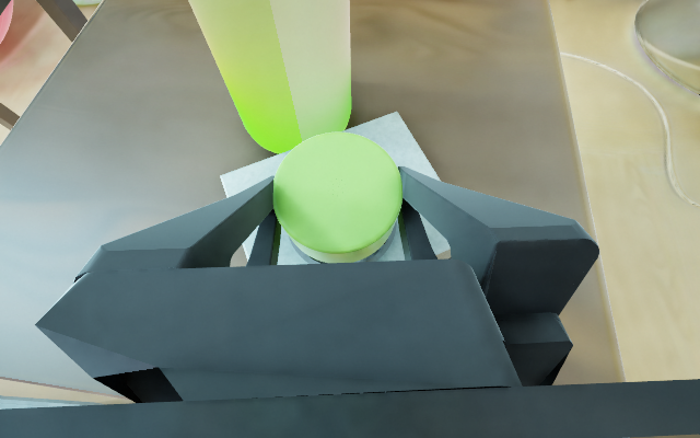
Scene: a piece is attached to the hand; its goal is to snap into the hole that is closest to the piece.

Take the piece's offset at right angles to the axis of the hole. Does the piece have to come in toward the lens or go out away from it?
out

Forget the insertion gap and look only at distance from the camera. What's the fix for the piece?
Move it away from the camera.

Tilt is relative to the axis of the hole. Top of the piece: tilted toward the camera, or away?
Toward

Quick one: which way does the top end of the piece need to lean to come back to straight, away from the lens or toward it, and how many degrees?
Away from the lens, 4.6°
